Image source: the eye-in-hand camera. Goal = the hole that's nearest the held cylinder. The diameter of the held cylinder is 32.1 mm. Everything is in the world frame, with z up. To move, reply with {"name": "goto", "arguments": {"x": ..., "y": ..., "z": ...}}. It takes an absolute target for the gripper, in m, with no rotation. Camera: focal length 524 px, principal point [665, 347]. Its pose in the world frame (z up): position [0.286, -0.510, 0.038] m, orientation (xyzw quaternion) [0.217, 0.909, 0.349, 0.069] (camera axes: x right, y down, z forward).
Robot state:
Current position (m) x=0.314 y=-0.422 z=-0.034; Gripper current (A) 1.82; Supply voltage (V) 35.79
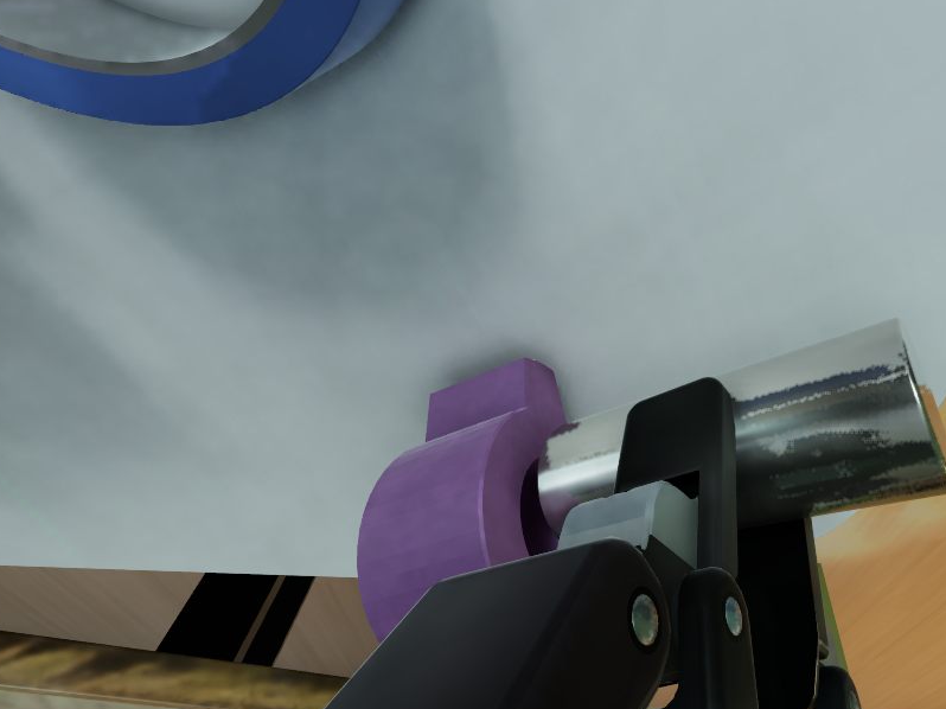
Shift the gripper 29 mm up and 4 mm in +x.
{"name": "goto", "arguments": {"x": 0.318, "y": -0.422, "z": -0.005}}
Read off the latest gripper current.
1.82 A
